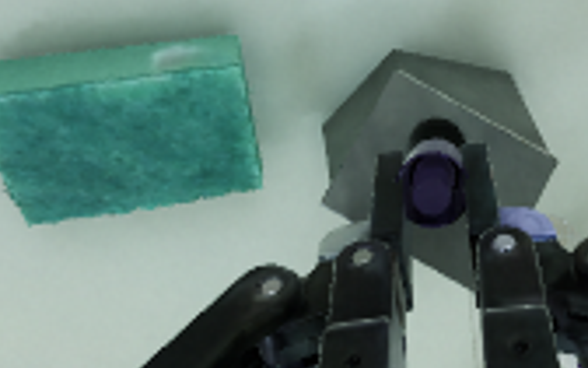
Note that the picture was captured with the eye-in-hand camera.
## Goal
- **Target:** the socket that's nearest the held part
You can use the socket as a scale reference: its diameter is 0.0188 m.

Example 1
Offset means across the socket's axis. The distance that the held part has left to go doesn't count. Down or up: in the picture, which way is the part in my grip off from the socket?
down
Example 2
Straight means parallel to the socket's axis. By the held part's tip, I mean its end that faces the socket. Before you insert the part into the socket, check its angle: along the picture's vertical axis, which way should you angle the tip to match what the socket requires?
Down
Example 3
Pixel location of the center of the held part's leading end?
(436, 166)
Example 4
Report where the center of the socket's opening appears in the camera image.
(436, 146)
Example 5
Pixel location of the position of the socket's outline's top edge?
(436, 117)
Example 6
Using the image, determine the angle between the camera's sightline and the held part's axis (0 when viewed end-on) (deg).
14.6 deg
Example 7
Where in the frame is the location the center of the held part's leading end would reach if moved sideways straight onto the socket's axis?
(432, 158)
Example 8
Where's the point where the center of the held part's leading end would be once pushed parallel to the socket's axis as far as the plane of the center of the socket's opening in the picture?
(439, 153)
